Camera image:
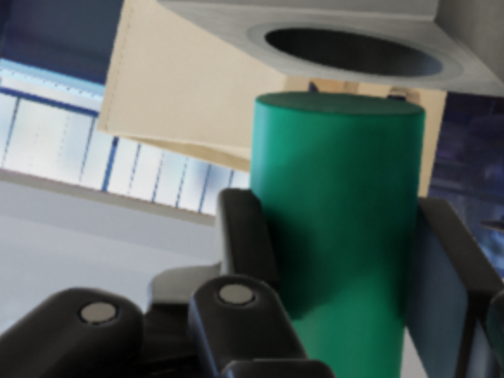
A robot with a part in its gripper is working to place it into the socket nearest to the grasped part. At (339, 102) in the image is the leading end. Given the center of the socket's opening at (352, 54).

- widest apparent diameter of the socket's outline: 181 px
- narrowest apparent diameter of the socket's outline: 38 px
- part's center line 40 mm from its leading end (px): (321, 320)
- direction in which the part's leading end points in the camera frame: [0.05, -0.98, -0.18]
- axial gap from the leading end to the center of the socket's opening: 8.3 mm
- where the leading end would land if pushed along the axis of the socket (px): (348, 56)
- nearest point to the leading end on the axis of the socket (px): (342, 100)
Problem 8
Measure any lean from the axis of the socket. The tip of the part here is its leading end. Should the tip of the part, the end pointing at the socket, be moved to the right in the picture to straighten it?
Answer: Yes
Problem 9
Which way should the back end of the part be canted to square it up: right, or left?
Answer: It should be canted left.
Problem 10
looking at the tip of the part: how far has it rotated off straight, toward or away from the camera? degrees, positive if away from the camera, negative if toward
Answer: -16°
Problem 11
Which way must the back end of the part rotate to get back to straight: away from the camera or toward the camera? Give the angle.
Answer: Toward the camera, 16°
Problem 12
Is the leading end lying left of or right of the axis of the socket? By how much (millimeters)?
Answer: left, 0.6 mm
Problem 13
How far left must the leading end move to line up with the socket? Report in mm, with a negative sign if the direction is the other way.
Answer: -0.6
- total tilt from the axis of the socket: 17 deg
